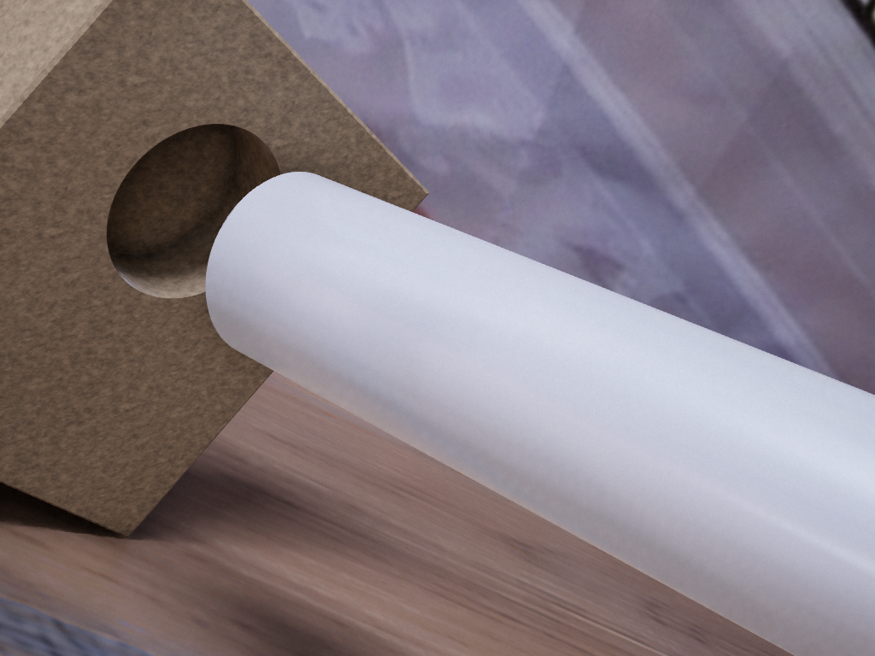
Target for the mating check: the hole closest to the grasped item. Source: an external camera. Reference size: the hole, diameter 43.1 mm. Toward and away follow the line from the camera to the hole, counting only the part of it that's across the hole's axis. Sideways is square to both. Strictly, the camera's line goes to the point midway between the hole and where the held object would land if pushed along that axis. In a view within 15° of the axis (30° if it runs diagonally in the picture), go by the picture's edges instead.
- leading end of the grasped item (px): (278, 263)
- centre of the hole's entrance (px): (197, 213)
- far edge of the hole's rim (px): (249, 262)
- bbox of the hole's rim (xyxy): [106, 124, 281, 298]
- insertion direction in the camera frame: [-0.60, -0.52, 0.62]
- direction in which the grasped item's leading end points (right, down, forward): [-0.72, -0.33, 0.61]
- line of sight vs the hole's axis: 41°
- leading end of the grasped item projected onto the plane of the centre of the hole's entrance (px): (229, 217)
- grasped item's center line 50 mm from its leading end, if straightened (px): (414, 389)
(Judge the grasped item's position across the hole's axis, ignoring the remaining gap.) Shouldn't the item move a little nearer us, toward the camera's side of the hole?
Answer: Yes
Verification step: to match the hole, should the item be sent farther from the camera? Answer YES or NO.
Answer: NO
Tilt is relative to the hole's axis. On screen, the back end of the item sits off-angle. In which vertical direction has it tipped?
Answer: Up
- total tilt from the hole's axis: 13°
